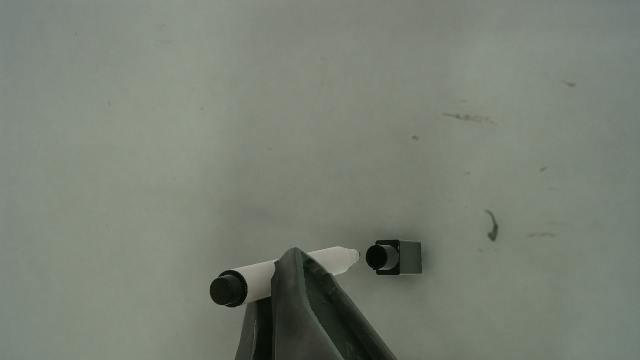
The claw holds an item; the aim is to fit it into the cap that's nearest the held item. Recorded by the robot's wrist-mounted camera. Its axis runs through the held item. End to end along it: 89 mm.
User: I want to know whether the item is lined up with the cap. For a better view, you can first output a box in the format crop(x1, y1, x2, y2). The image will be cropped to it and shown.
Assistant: crop(310, 210, 410, 310)
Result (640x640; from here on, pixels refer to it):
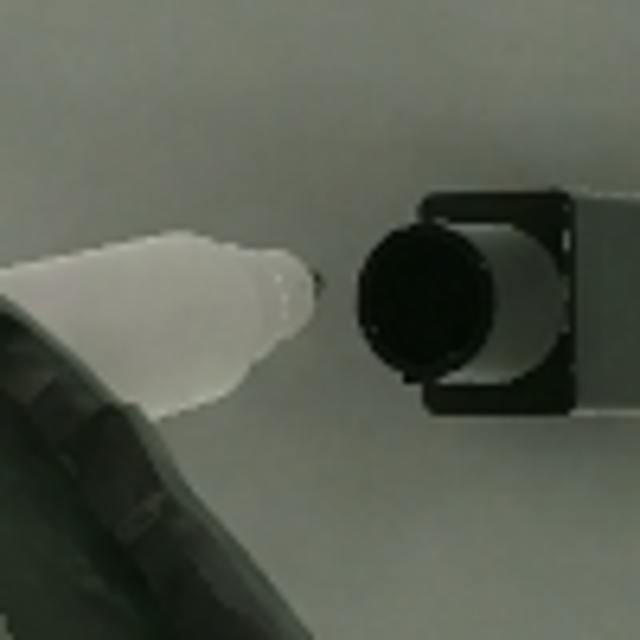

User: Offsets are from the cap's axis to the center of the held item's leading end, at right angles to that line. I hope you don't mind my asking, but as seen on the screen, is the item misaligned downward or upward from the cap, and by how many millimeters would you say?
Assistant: Upward, 0.8 mm

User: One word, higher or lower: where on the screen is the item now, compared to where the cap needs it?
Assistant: higher

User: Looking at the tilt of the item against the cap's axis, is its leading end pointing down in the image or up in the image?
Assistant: up

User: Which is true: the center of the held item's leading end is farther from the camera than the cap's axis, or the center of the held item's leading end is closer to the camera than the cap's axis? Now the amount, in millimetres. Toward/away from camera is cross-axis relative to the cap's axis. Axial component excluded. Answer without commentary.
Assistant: farther, 3.0 mm

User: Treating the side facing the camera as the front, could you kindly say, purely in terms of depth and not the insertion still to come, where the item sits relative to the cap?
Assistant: Behind it

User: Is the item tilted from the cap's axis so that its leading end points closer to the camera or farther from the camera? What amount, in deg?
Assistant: farther, 5 degrees
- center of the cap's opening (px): (423, 300)
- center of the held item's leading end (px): (310, 284)
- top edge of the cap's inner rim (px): (424, 237)
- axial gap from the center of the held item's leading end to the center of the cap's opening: 8.8 mm
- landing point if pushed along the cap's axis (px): (378, 286)
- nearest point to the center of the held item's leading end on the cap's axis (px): (357, 299)
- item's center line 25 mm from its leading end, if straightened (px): (92, 276)
